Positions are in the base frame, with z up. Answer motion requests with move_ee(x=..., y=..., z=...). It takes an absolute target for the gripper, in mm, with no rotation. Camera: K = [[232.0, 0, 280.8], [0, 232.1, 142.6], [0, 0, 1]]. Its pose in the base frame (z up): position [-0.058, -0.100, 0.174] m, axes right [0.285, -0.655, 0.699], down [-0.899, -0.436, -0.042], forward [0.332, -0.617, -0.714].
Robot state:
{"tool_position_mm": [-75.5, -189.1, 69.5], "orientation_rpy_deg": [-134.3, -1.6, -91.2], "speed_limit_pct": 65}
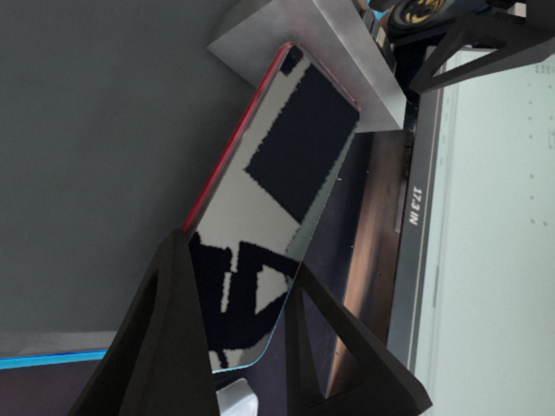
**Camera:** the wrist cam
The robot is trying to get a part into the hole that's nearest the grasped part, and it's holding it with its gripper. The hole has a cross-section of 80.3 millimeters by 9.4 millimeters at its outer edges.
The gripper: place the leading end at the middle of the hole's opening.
move_ee(x=-74.1, y=-189.3, z=66.7)
